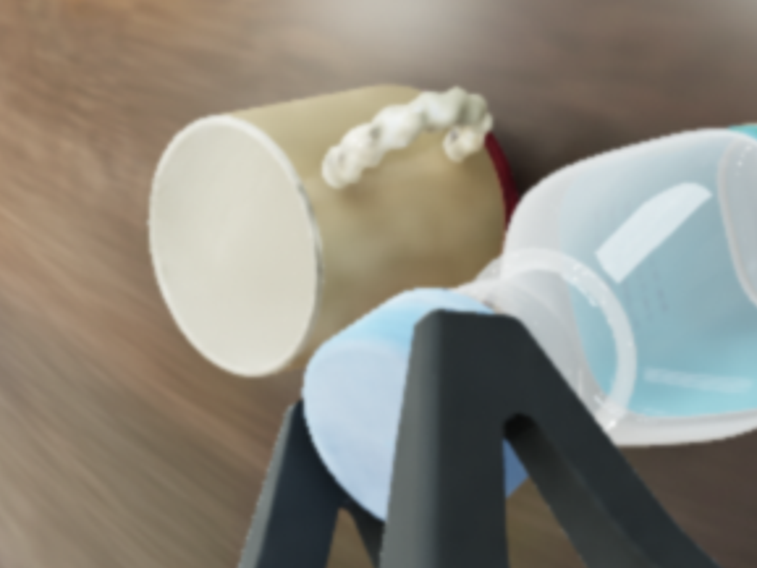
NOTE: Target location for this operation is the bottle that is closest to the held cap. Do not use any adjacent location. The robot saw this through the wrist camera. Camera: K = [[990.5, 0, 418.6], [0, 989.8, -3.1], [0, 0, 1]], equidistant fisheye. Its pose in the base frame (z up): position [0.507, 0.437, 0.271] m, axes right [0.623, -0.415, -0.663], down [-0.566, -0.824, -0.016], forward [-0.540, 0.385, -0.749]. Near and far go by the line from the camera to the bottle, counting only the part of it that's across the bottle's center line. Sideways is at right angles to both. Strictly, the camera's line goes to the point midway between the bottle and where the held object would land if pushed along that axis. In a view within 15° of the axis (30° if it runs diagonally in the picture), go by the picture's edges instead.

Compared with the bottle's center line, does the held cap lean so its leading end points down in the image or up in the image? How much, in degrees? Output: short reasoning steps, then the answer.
Leading end at (459, 387)
10 mm back along its center line: (415, 423)
If it were straight, that would be at (409, 408)
The difference has a component of 15.8 px down in the image
At about 7.6 px/mm, that's 15.8 / 7.6 = 2.1 mm
Its back end leans asin(2.1 / 10) = 12° that way, so its leading end points up in the image
=> up, 12°
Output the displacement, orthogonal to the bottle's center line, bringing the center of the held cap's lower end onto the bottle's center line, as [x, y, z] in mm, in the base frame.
[-0.8, 0.0, 0.0]
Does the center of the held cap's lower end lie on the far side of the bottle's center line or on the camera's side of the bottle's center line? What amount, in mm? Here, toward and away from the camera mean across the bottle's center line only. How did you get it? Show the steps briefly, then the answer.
Leading end at (459, 387), bottle at (476, 380)
Gap along the axis ≈ 4.7 mm
Pushed straight on, it lands at (480, 378)
Its miss has a component of 4.4 px towards the camera
Scale that way ≈ 5.29 px/mm
Offset = 4.4 / 5.29 = 0.8 mm
=> camera's side, 0.8 mm
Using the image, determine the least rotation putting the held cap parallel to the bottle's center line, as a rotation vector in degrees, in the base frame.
[-12, 3, 0]
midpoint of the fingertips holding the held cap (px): (394, 360)
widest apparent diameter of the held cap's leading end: 222 px
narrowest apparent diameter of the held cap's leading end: 153 px
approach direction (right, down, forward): [0.66, 0.02, 0.75]
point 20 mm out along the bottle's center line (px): (377, 421)
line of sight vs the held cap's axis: 47°
